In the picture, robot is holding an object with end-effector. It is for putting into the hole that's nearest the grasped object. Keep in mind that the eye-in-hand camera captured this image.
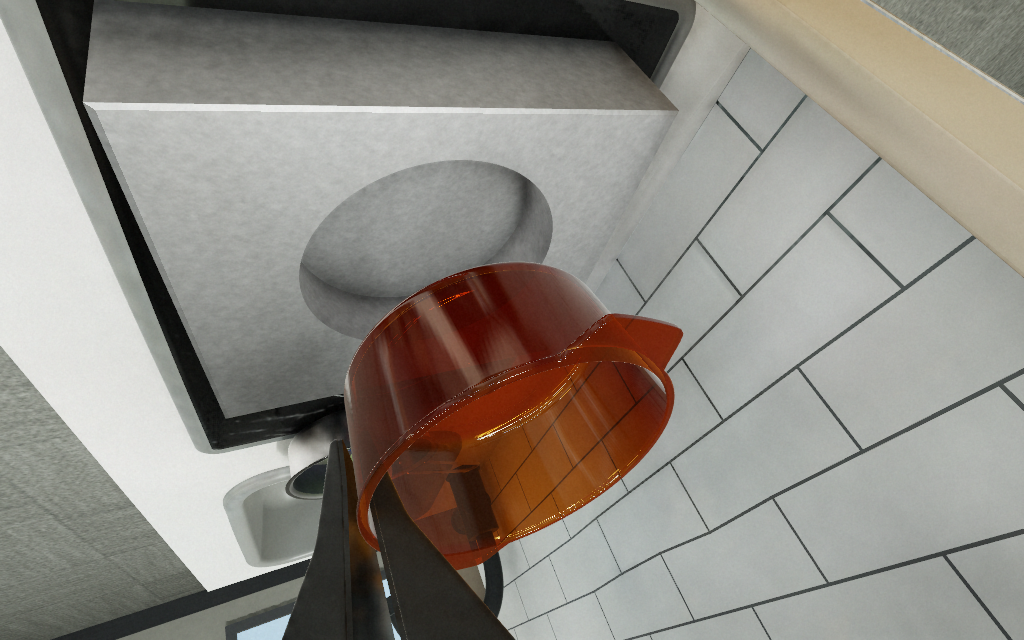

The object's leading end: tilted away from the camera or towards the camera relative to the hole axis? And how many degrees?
11° away
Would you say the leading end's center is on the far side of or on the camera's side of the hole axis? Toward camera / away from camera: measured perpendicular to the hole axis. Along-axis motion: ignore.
far side
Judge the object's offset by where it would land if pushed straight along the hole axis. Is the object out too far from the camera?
Yes
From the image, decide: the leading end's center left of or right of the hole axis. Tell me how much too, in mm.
1.3 mm right
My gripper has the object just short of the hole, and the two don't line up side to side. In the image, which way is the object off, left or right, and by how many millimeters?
Right, 1.3 mm
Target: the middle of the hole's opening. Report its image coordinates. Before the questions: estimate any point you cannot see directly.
x=436, y=267
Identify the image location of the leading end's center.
x=479, y=363
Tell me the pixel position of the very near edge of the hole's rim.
x=397, y=171
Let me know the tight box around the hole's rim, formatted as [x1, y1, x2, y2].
[299, 160, 552, 342]
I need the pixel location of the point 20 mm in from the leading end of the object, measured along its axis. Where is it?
x=503, y=415
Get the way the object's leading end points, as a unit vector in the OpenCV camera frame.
[-0.38, -0.66, 0.65]
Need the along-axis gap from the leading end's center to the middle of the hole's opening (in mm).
37.2
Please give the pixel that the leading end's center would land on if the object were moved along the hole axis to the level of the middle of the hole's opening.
x=443, y=273
